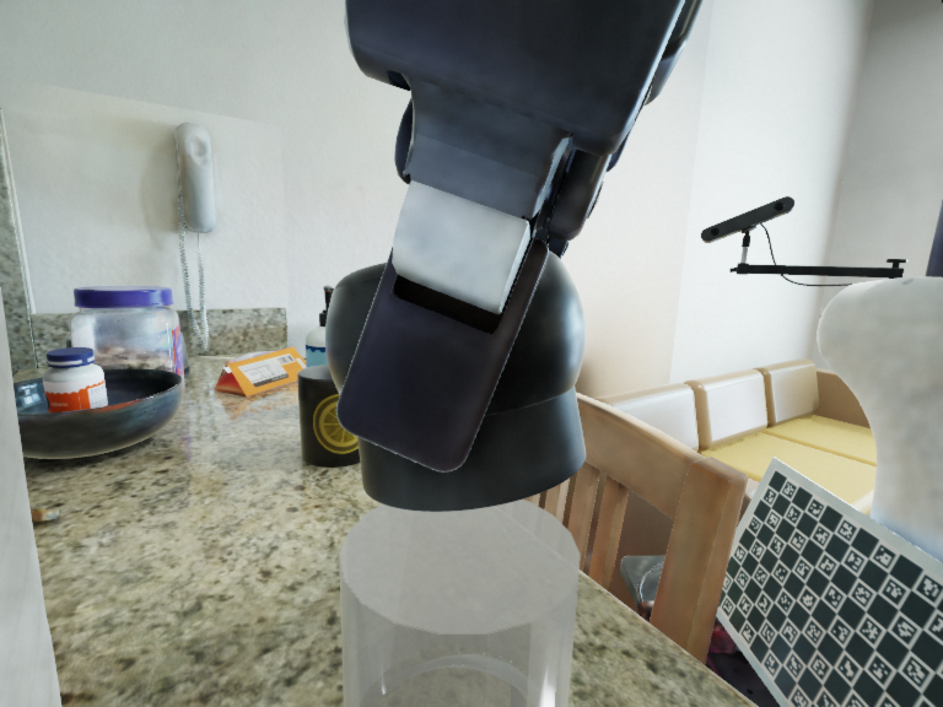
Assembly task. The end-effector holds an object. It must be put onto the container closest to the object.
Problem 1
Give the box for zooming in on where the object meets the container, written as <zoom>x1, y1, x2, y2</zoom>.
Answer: <zoom>240, 147, 800, 707</zoom>
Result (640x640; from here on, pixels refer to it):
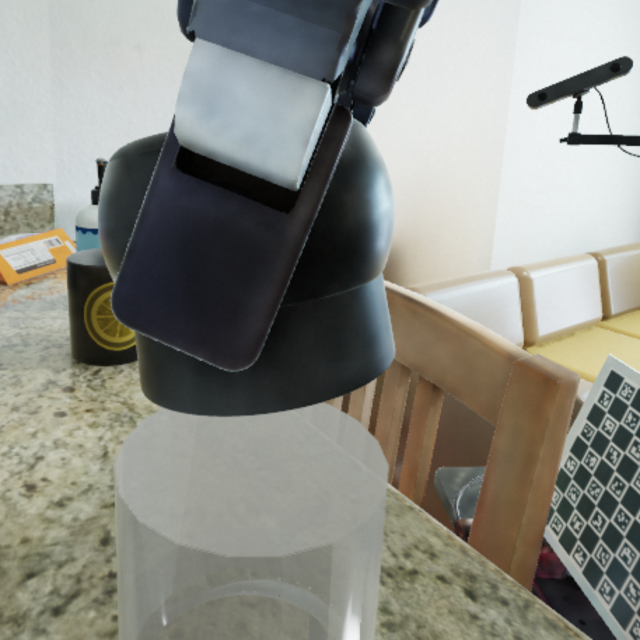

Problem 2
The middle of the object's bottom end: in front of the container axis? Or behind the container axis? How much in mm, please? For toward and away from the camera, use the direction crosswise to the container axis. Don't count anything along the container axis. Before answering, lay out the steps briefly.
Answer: Leading end at (267, 360), container at (253, 451)
Gap along the axis ≈ 6.6 mm
Pushed straight on, it lands at (266, 392)
Its miss has a component of 59.0 px away from the viewer
Scale that way ≈ 3.05 px/mm
Offset = 59.0 / 3.05 = 19.3 mm
So: 19.3 mm behind

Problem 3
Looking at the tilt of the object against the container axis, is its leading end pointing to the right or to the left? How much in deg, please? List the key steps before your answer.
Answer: Leading end at (267, 360)
30 mm back along its center line: (245, 204)
If it were straight, that would be at (272, 204)
The difference has a component of 27.1 px to the left
At about 5.47 px/mm, that's 27.1 / 5.47 = 5.0 mm
Its back end leans asin(5.0 / 30) = 10° that way, so its leading end points to the right
So: 10° right

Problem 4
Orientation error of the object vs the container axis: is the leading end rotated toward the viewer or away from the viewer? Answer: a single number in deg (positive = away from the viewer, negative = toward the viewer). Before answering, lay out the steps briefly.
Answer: If it were straight, the object would be seen about 66° from end-on
It's seen about 71° from end-on
Its back end leans 71 - 66 = 5° away from the viewer, so its leading end points toward the viewer
So: -5

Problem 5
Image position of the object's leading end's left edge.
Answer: (144, 377)

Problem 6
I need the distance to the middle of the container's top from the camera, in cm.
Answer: 8.9 cm

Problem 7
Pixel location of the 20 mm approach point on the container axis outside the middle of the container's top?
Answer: (256, 331)

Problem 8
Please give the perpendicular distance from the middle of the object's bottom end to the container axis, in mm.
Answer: 19.5
